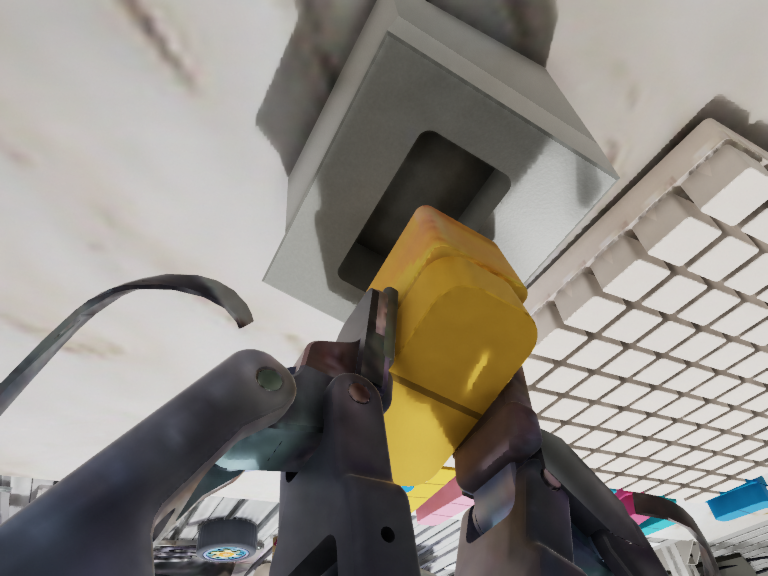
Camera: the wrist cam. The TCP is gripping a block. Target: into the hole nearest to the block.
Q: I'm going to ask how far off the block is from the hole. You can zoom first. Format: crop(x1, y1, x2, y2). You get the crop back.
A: crop(180, 0, 630, 450)
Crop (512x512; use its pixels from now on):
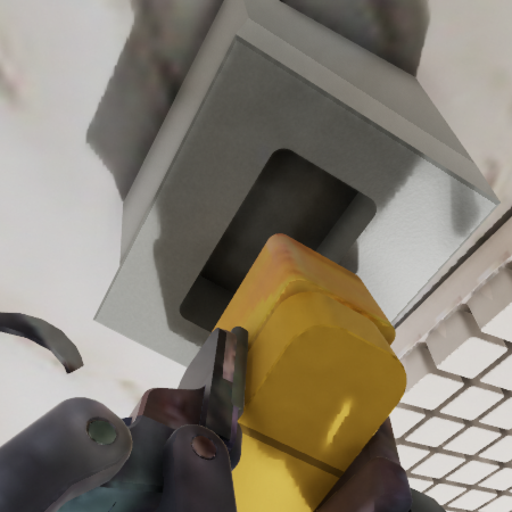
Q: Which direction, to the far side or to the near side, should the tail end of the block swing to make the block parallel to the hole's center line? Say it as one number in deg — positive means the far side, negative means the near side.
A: 11
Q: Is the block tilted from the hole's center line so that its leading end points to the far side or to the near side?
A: far side
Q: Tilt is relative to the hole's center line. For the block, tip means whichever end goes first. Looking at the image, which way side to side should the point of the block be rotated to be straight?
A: Right
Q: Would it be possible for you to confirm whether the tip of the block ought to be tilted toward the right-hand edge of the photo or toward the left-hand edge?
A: It ought to be tilted toward the right-hand edge.
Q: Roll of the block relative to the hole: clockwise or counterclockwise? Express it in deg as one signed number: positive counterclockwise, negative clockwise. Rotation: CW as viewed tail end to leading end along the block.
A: -1
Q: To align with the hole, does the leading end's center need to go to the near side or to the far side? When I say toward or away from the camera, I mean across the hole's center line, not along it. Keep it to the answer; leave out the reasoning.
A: near side
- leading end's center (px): [264, 342]
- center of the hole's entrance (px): [270, 264]
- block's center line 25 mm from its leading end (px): [273, 381]
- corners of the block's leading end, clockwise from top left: [274, 228], [366, 280], [256, 439], [170, 399]
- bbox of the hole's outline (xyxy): [175, 142, 382, 360]
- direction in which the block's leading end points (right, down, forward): [-0.05, -0.40, 0.91]
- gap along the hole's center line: 12.7 mm
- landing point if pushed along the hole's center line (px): [267, 319]
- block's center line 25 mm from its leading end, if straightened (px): [257, 394]
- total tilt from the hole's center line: 14 degrees
